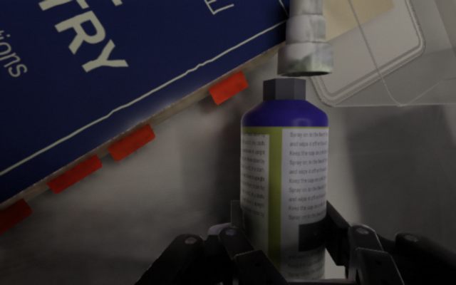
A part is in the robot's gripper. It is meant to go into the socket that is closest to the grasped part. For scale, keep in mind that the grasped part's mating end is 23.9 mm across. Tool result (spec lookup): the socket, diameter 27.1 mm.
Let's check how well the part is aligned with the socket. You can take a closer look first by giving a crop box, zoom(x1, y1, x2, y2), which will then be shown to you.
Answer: zoom(170, 20, 380, 230)
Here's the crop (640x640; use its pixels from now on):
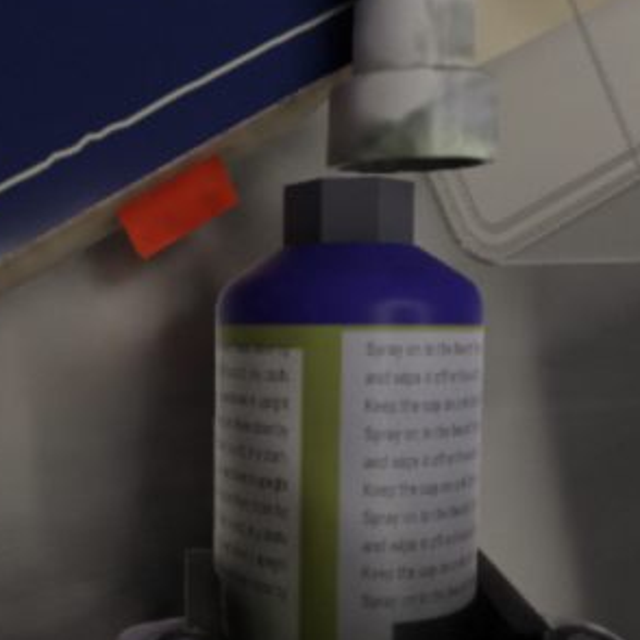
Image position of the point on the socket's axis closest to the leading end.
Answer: (408, 186)
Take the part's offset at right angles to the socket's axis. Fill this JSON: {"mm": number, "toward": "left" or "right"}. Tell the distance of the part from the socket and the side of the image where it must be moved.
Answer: {"mm": 11, "toward": "right"}
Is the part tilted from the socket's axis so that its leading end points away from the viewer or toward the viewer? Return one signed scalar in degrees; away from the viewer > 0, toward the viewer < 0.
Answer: 6
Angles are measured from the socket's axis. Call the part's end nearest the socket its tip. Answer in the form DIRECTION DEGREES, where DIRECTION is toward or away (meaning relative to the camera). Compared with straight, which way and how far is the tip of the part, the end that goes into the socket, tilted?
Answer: away 6
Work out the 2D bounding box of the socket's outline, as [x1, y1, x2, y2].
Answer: [337, 157, 485, 172]
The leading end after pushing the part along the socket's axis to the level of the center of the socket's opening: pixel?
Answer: (347, 167)
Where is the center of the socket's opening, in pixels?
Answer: (409, 165)
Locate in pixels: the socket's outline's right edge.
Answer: (485, 162)
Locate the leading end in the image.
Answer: (347, 188)
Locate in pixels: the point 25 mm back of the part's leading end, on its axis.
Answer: (345, 317)
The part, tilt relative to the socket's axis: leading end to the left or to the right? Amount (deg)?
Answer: 0°
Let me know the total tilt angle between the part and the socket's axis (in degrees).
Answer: 6
